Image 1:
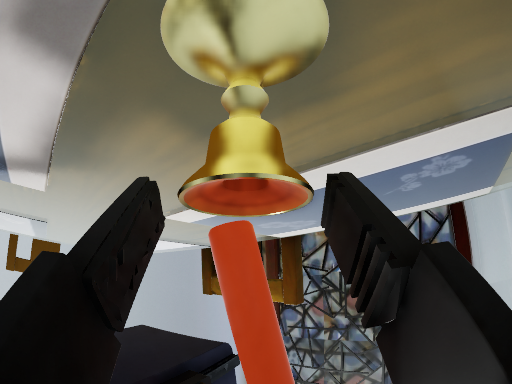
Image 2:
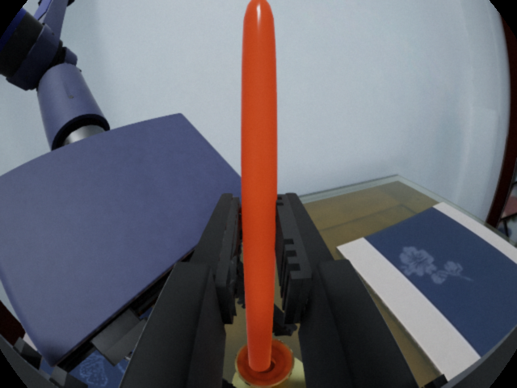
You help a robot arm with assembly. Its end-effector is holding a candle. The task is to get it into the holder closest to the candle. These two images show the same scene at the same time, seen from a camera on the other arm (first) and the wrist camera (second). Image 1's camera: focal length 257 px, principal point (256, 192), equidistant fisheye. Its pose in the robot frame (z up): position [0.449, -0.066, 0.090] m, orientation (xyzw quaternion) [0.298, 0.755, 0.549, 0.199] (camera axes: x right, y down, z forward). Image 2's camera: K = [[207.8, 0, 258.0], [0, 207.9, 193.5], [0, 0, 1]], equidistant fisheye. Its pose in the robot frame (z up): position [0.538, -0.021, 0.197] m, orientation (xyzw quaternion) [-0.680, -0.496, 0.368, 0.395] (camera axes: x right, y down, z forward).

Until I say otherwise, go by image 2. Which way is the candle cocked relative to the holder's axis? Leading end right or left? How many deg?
Left, 9°
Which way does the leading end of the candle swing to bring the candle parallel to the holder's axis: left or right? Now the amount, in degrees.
Right, 9°
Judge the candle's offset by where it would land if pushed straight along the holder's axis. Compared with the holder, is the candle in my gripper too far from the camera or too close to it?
It's too close to the camera.
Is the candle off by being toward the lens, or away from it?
Toward the lens, 3.1 mm.
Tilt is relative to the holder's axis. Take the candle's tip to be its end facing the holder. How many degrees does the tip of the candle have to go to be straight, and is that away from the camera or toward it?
9°, away from the camera
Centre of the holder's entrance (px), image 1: (245, 202)
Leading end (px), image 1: (229, 226)
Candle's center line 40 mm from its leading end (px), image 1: (269, 377)
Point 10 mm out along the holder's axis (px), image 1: (246, 240)
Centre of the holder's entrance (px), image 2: (264, 361)
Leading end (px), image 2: (259, 363)
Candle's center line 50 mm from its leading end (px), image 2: (259, 303)
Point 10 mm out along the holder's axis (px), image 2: (262, 355)
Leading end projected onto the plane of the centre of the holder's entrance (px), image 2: (260, 367)
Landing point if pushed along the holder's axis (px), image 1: (229, 202)
